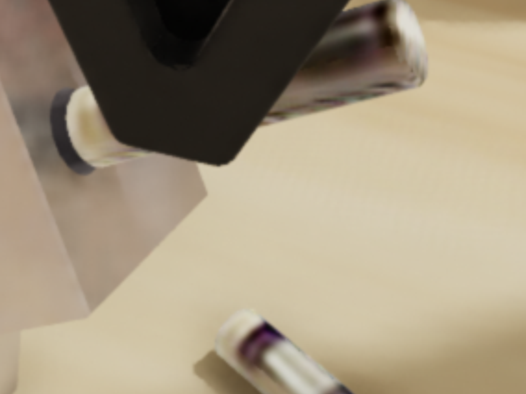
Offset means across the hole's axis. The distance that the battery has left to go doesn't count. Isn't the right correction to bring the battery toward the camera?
Yes
